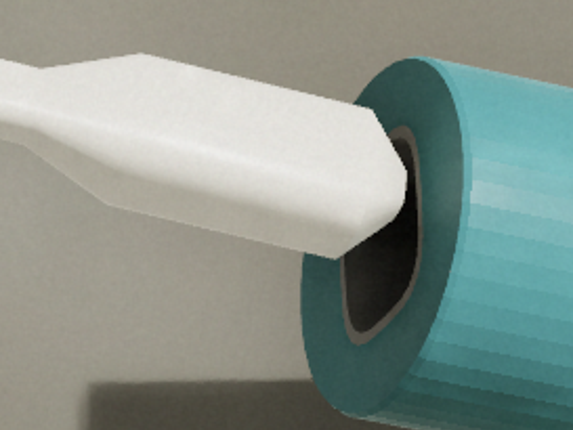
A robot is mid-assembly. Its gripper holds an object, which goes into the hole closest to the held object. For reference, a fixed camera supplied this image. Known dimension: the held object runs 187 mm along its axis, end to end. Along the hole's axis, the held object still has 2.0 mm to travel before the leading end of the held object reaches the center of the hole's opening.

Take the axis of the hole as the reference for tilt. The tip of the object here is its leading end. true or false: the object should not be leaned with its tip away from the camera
false
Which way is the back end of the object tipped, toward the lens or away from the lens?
Away from the lens
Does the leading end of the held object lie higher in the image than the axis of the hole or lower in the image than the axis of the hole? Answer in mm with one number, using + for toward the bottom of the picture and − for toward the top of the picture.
-3.6
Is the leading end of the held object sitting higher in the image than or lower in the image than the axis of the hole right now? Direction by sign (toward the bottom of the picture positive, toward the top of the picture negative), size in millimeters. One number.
-3.6
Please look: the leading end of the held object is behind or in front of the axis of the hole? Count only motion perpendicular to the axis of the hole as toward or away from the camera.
In front
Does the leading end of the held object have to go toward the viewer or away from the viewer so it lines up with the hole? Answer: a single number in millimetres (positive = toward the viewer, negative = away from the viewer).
-6.1
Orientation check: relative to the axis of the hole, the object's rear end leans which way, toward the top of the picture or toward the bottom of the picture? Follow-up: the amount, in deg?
2° up
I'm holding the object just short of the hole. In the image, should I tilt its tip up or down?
Up
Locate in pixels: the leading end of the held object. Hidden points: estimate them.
(397, 195)
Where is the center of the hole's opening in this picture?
(380, 235)
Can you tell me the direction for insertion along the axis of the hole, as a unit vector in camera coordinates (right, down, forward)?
[0.90, 0.18, 0.40]
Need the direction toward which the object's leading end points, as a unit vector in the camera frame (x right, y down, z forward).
[0.94, 0.23, 0.24]
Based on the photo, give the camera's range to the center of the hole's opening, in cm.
67.8 cm
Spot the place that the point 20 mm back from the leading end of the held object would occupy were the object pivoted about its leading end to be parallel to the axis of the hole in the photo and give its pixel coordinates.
(180, 150)
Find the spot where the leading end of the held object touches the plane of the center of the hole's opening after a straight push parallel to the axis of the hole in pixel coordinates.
(418, 199)
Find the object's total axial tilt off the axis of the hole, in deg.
10
